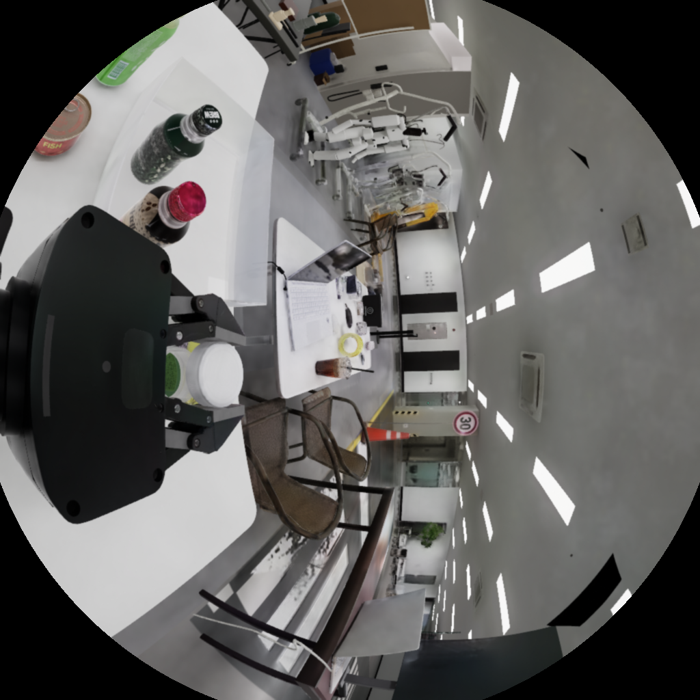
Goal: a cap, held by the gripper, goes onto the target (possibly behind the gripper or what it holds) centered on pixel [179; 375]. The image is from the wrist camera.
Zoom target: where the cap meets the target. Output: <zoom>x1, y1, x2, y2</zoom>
<zoom>110, 310, 240, 440</zoom>
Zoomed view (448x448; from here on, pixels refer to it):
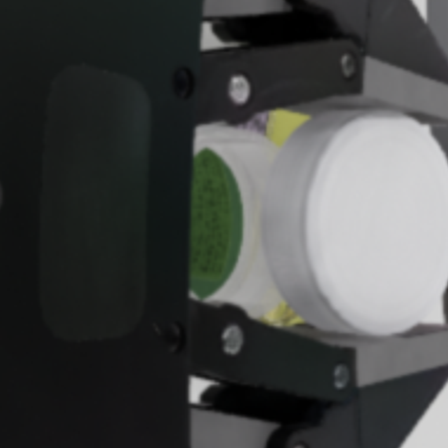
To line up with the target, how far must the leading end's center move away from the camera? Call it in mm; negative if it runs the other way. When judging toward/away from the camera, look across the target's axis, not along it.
-10.8
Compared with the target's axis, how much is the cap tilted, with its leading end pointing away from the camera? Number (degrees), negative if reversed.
-1
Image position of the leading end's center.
(344, 221)
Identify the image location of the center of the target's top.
(239, 225)
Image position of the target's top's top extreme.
(243, 128)
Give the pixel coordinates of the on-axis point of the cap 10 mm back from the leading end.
(383, 223)
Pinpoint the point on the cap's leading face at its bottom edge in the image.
(344, 332)
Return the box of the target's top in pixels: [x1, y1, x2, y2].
[160, 128, 309, 322]
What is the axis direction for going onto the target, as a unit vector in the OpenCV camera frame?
[-0.96, 0.03, 0.29]
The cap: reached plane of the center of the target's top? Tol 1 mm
no
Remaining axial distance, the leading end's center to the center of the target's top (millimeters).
18.2 mm
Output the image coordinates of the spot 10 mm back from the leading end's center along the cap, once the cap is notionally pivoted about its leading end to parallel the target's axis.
(383, 222)
